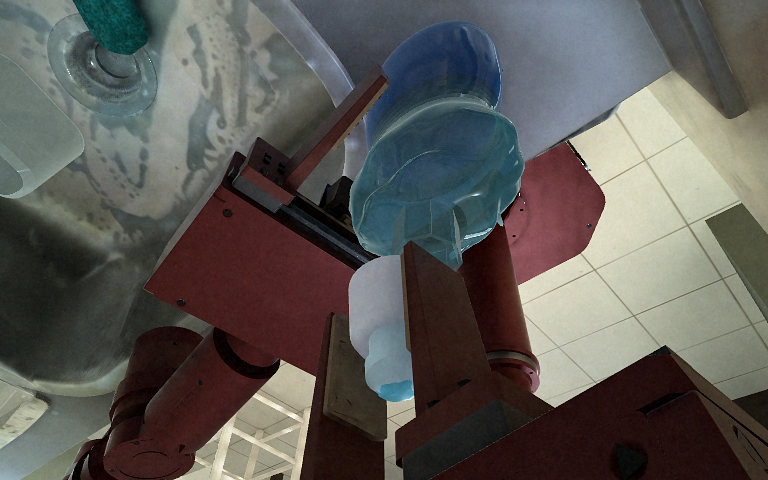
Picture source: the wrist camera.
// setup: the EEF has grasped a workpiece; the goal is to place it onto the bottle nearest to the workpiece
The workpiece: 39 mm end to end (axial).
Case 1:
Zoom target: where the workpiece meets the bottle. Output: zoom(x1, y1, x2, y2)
zoom(240, 210, 510, 480)
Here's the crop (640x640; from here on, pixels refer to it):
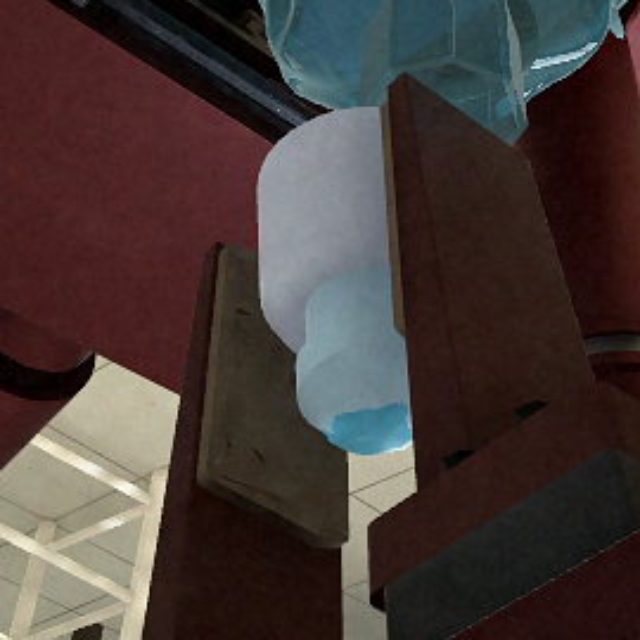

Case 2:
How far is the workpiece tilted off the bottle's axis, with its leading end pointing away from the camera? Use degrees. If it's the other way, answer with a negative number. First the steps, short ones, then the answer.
If it were straight, the workpiece would be seen about 47° from end-on
It's seen about 45° from end-on
Its tail end leans 47 - 45 = 2° closer to the camera, so its leading end points farther from the camera
Answer: 2

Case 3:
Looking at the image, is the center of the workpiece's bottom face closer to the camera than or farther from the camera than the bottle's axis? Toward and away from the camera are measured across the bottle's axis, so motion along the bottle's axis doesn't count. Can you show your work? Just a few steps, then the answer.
Leading end at x=363, y=186, bottle at x=443, y=120
Gap along the axis ≈ 11.8 mm
Pushed straight on, it lands at x=366, y=131
Its miss has a component of 12.9 px farther from the camera
Scale that way ≈ 4.75 px/mm
Offset = 12.9 / 4.75 = 2.7 mm
Answer: farther
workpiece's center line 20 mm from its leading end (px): x=375, y=293
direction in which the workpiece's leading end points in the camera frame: [-0.07, -0.63, 0.78]
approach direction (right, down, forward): [0.06, -0.65, 0.76]
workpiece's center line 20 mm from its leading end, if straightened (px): x=357, y=296
